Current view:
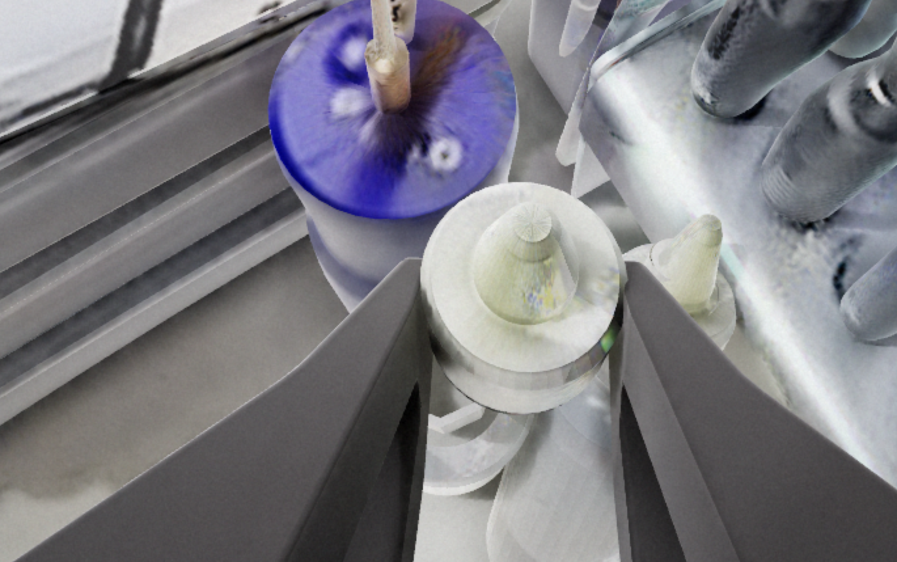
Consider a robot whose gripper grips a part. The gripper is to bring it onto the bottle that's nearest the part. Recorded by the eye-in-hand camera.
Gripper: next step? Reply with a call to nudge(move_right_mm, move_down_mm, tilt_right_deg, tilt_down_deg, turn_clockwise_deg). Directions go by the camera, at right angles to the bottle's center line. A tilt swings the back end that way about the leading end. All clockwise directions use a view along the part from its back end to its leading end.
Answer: nudge(-11.5, 1.1, 1, 5, 0)

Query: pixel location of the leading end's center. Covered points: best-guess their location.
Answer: (517, 324)

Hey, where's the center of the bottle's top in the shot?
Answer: (439, 369)

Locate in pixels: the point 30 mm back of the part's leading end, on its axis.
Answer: (521, 249)

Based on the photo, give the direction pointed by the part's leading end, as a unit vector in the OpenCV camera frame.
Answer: [0.02, 0.37, 0.93]

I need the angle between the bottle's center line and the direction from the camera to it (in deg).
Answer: 7 deg

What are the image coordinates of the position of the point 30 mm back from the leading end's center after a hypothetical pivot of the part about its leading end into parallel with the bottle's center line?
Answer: (525, 273)

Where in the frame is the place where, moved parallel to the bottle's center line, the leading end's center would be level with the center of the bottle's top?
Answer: (510, 362)
